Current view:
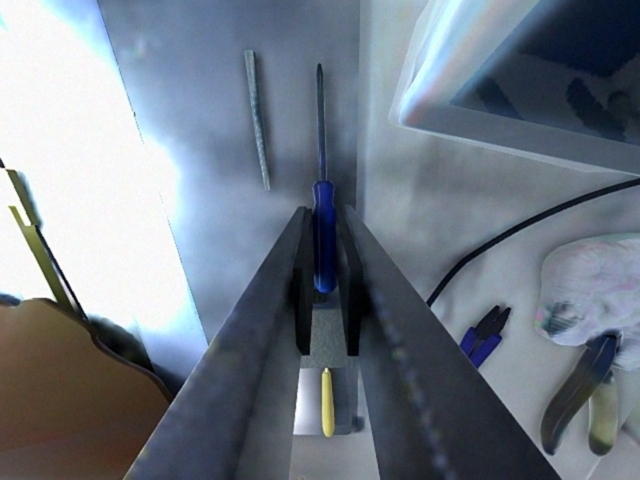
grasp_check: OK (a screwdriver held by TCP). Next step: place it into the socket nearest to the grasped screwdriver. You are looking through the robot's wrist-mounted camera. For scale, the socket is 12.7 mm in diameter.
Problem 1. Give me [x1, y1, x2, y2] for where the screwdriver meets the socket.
[250, 200, 370, 320]
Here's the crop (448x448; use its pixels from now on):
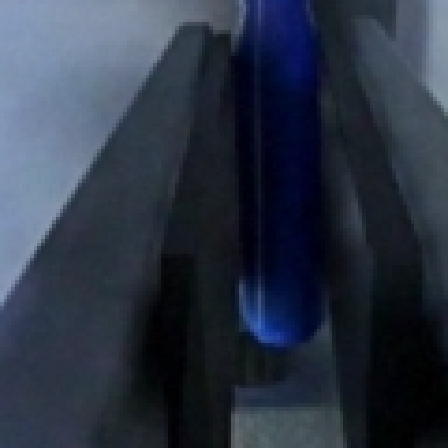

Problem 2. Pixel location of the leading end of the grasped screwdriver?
(287, 333)

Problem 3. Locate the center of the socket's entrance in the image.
(254, 357)

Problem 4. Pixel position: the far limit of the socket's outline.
(254, 329)

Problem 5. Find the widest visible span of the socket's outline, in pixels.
97 px

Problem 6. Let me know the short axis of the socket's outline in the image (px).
56 px

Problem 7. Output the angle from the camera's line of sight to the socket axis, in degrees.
55 degrees

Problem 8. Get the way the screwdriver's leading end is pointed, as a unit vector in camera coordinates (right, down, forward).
[0.04, 0.99, 0.16]

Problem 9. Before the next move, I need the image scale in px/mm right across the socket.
7.7

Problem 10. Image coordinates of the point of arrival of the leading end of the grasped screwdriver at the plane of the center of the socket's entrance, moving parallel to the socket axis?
(287, 356)

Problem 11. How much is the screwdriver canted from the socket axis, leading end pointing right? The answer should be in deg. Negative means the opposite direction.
0

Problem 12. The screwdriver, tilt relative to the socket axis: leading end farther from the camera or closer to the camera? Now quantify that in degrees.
closer, 10 degrees

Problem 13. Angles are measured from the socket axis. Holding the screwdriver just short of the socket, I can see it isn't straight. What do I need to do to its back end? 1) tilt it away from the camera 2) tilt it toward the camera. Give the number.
2

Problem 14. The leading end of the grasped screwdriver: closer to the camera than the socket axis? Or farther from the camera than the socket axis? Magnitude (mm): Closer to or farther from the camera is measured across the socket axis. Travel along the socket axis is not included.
closer, 0.2 mm
